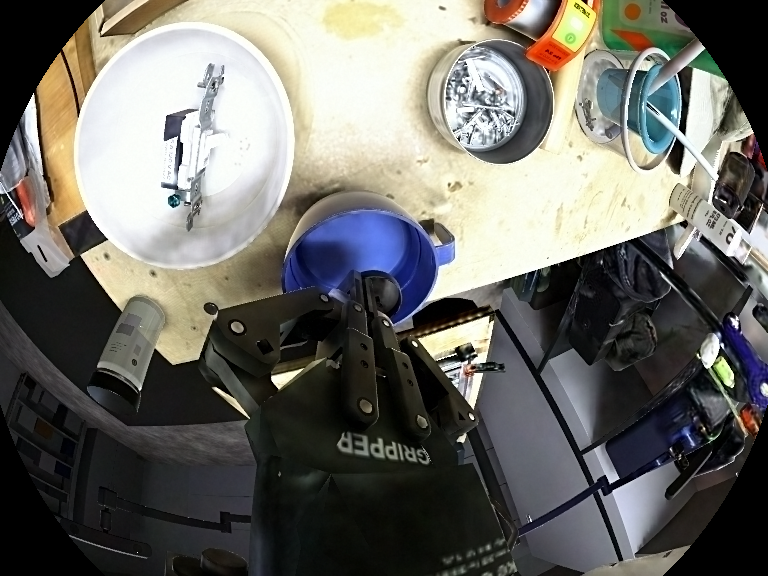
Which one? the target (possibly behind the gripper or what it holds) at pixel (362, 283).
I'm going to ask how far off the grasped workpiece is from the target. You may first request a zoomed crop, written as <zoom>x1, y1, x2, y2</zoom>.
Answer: <zoom>210, 140, 470, 400</zoom>
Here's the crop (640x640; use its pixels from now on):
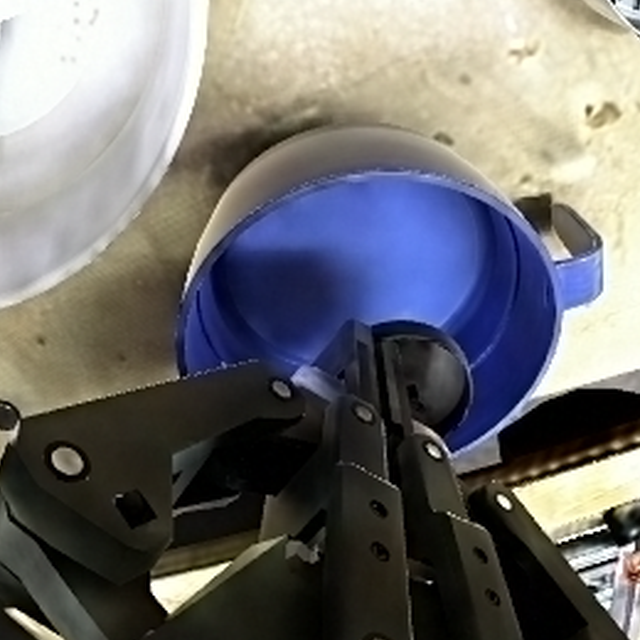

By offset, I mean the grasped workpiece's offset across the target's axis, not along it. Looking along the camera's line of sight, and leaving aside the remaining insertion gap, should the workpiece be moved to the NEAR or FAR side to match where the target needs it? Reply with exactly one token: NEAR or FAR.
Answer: NEAR

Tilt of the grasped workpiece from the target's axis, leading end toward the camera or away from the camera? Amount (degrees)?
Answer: Away, 7.4 degrees

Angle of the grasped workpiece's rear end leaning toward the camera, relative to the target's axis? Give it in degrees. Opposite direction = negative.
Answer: 7.4
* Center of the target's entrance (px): [376, 354]
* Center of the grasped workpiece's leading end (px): [398, 380]
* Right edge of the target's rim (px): [556, 308]
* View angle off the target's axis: 40.6 degrees
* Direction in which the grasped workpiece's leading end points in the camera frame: [-0.12, -0.56, 0.82]
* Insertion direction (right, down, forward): [-0.21, -0.64, 0.74]
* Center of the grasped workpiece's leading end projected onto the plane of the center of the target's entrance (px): [393, 364]
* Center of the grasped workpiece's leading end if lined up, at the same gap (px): [379, 370]
